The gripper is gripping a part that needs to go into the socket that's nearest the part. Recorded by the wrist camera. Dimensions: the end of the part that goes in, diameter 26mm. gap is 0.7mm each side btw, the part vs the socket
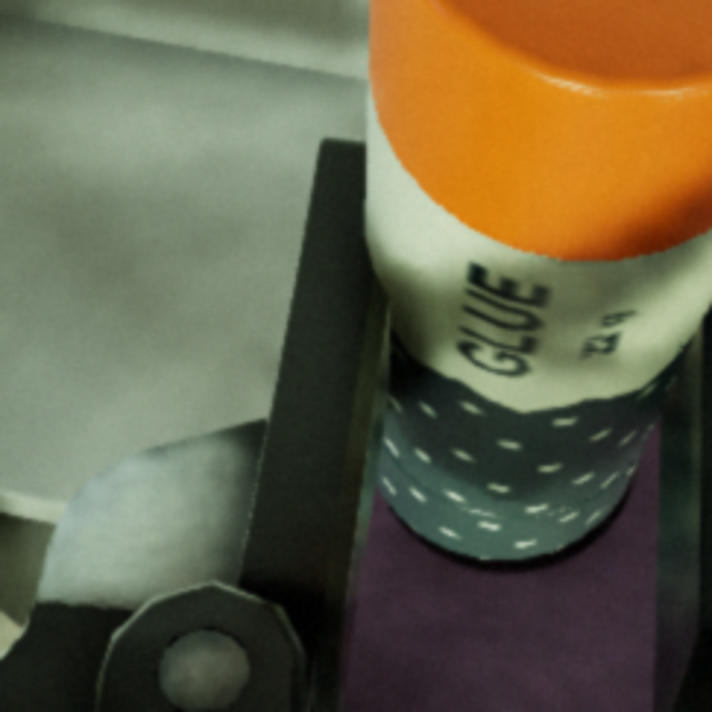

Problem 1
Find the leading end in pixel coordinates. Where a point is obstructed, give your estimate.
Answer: (502, 422)
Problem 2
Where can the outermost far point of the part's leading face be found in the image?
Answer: (523, 291)
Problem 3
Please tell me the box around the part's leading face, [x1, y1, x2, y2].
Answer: [361, 291, 642, 561]
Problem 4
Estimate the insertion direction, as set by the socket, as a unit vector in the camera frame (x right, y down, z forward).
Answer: [-0.10, 0.44, 0.89]
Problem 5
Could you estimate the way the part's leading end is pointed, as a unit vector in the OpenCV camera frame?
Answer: [-0.11, 0.45, 0.89]
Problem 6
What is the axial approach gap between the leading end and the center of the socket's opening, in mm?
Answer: 17 mm
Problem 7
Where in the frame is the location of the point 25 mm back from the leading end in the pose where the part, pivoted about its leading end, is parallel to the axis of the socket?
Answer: (516, 332)
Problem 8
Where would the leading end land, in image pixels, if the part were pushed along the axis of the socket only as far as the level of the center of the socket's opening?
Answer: (494, 472)
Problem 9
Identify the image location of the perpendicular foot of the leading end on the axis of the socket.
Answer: (515, 384)
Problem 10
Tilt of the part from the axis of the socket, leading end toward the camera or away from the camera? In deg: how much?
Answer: Toward, 1°
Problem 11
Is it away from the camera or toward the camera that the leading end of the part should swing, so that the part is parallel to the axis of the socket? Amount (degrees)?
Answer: Away, 1°
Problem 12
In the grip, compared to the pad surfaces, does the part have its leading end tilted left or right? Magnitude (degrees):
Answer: Right, 1°
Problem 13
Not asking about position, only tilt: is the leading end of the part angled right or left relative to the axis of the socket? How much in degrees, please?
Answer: Left, 1°
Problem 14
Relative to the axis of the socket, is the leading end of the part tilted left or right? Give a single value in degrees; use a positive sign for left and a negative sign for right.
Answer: 1
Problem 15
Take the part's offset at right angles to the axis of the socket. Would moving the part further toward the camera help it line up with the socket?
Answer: No
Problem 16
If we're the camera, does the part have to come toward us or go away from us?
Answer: away from us
